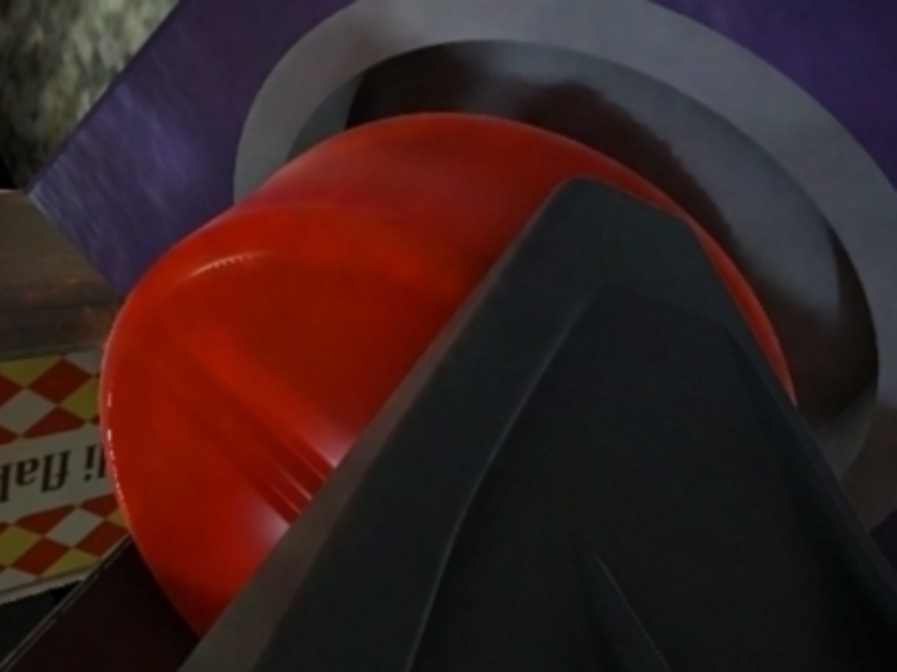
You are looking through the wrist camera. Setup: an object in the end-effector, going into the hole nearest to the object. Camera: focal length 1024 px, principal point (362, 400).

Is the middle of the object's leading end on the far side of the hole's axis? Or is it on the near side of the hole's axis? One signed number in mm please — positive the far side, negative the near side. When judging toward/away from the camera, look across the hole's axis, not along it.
+6.0

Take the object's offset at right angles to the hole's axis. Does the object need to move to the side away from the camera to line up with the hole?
No

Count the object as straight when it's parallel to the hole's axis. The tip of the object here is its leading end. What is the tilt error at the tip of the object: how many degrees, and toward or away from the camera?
12.1° away from the camera

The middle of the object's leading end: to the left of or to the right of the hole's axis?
Left

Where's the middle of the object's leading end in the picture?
(475, 411)

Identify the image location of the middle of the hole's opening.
(537, 337)

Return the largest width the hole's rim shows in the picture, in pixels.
644

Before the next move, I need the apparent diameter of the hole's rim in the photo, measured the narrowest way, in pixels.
457

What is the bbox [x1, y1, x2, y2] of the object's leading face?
[225, 113, 800, 646]

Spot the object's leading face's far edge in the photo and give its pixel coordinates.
(368, 575)

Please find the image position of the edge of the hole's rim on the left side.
(280, 177)

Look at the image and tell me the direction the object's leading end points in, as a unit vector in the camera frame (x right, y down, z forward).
[0.47, -0.50, 0.73]

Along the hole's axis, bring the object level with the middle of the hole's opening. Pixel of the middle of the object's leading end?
(504, 367)

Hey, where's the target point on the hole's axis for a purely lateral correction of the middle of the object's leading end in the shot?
(508, 383)
